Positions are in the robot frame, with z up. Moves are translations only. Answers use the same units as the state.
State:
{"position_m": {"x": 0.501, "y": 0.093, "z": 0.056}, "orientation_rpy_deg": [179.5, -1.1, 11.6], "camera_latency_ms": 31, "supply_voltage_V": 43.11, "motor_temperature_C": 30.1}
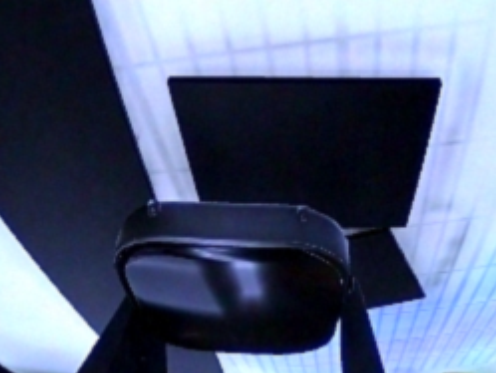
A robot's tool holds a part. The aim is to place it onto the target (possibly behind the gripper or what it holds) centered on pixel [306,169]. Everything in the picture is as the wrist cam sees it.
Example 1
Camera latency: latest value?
31 ms
